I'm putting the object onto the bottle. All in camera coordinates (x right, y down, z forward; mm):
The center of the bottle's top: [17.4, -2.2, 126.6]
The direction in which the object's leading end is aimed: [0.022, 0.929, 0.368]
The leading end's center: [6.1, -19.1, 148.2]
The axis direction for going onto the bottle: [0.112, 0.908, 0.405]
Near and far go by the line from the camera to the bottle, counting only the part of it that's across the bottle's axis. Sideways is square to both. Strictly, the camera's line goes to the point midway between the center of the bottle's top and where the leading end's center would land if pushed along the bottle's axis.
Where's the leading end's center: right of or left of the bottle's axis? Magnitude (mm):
11.8 mm left

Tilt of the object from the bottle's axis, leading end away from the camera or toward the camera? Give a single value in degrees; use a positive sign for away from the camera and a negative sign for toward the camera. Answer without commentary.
-3

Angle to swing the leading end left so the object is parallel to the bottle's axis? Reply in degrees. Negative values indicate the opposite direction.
-5

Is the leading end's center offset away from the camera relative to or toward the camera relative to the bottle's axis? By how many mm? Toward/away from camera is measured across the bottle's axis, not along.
26.1 mm away
